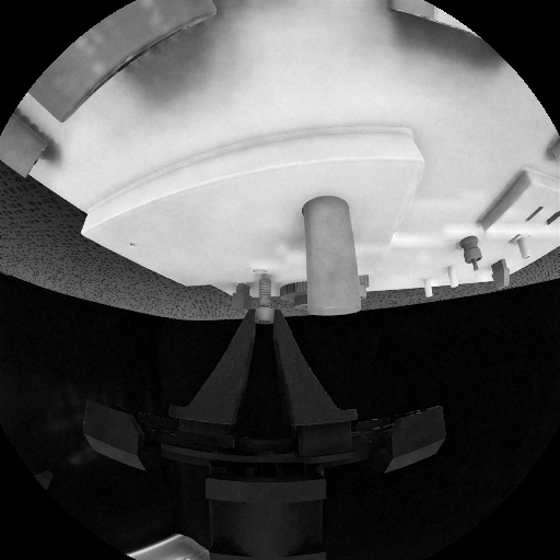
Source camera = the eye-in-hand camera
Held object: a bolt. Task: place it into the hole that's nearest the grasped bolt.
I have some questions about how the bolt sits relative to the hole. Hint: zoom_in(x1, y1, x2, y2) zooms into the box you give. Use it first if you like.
zoom_in(190, 240, 300, 350)
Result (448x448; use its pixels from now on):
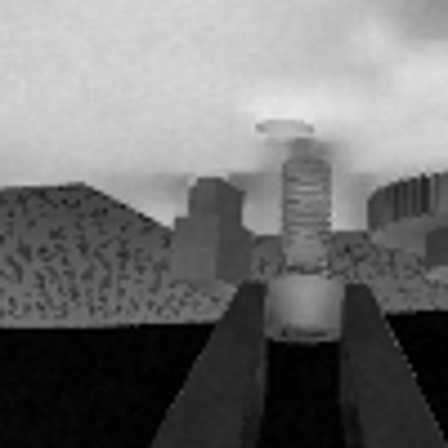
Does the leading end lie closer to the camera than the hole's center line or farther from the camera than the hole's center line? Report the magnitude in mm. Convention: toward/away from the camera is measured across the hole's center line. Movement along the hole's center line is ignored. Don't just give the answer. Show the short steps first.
Leading end at [306, 166], hole at [285, 129]
Gap along the axis ≈ 3.3 mm
Pushed straight in, it lands at [307, 147]
Its miss has a component of 17.2 px farther from the camera
Scale that way ≈ 1.95 px/mm
Offset = 17.2 / 1.95 = 8.8 mm
Final answer: farther, 8.8 mm
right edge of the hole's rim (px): [314, 130]
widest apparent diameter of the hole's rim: 58 px
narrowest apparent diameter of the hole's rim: 19 px
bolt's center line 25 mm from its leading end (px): [304, 314]
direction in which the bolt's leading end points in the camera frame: [-0.01, -0.92, 0.40]
